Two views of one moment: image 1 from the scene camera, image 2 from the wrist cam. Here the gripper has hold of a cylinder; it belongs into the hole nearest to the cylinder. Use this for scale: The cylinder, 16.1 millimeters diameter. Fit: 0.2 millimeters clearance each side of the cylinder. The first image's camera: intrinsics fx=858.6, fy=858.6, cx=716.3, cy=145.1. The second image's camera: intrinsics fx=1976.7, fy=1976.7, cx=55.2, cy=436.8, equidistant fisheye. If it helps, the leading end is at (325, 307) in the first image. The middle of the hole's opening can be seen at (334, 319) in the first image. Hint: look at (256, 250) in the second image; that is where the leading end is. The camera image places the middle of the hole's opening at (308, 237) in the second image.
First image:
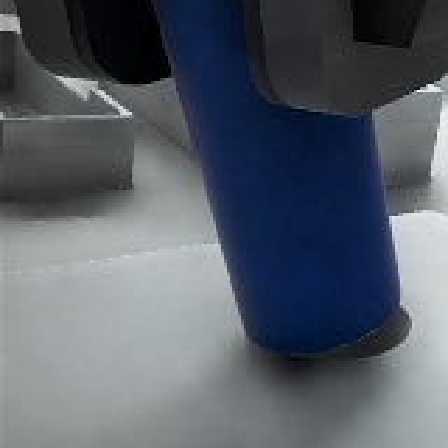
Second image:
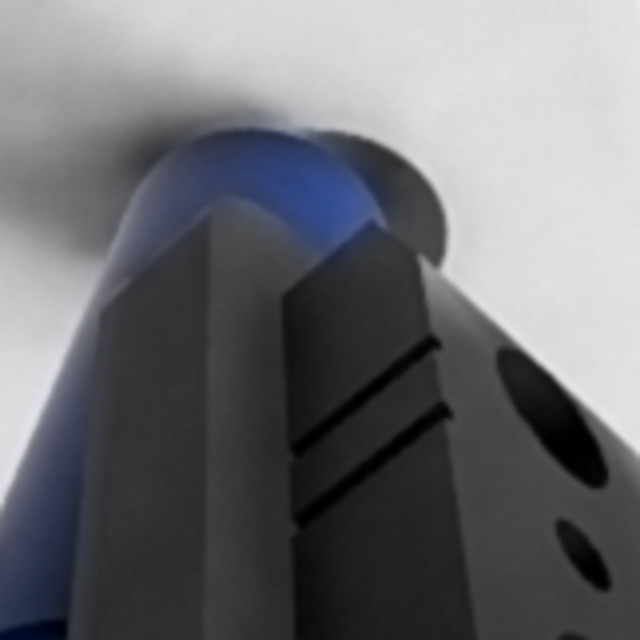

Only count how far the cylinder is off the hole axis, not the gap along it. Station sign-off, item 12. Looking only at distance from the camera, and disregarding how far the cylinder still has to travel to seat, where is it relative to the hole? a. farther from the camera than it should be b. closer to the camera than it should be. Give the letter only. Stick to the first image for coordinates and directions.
b

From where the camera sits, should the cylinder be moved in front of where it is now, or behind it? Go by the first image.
behind

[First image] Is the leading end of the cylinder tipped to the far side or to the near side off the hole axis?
Far side

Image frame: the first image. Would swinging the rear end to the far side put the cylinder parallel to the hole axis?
Yes

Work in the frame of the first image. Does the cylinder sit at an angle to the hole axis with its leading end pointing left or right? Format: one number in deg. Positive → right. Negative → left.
+15

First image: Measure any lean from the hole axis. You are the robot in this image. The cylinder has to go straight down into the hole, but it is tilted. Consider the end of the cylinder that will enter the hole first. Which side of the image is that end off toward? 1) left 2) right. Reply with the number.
2
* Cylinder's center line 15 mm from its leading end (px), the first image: (299, 190)
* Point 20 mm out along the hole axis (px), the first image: (358, 157)
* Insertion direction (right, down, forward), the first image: [-0.24, 0.94, 0.25]
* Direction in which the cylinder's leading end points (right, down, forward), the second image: [0.21, -0.51, 0.84]
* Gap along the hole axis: 3.4 mm
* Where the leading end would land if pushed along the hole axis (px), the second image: (258, 213)
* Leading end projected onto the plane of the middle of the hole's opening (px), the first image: (321, 334)

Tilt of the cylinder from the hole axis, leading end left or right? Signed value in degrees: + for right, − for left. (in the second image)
+5

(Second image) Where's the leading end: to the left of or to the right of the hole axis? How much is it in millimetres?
Left, 3.1 mm

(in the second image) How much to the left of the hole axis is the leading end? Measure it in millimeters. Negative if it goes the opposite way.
+3.1
